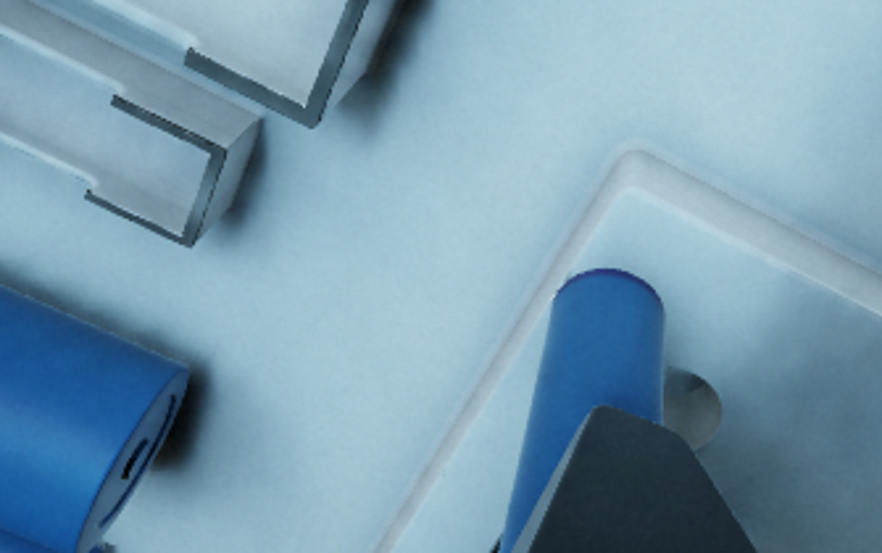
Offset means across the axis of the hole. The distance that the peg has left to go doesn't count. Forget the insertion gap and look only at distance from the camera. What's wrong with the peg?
Too close to the camera.
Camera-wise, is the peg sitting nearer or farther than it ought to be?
nearer
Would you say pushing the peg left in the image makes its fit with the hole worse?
Yes
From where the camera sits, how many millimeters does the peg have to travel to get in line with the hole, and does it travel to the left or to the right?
9.1 mm, to the right
